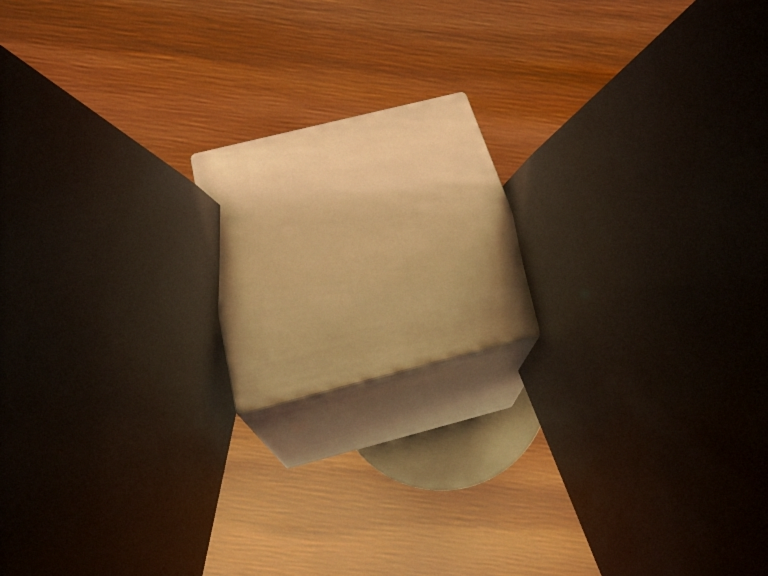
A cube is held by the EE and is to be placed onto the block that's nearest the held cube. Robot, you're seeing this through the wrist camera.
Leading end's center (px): x=373, y=335
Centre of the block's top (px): x=442, y=378
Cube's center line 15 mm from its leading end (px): x=369, y=291
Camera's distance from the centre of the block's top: 9.8 cm
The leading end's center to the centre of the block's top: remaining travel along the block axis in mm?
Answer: Hard to tell when looking along the axis: roughly 0 to 8 mm. A look from the side would help.
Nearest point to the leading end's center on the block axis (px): x=446, y=379
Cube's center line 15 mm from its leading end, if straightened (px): x=374, y=330
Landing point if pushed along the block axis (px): x=372, y=337
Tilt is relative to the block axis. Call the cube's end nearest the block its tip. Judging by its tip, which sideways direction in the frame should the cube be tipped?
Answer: Left
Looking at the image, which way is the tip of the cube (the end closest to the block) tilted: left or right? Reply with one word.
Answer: right
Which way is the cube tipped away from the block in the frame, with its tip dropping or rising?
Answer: dropping
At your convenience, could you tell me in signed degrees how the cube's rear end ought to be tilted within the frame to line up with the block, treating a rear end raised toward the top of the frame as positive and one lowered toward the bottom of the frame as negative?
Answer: -18°
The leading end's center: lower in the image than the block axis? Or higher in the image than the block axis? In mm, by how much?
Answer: Higher, 5.8 mm
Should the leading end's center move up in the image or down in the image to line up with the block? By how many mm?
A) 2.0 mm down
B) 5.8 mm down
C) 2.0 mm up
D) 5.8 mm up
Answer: B
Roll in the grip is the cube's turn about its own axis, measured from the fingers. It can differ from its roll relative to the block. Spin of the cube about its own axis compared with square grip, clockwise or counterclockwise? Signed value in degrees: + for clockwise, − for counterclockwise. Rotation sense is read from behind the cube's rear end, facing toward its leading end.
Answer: -10
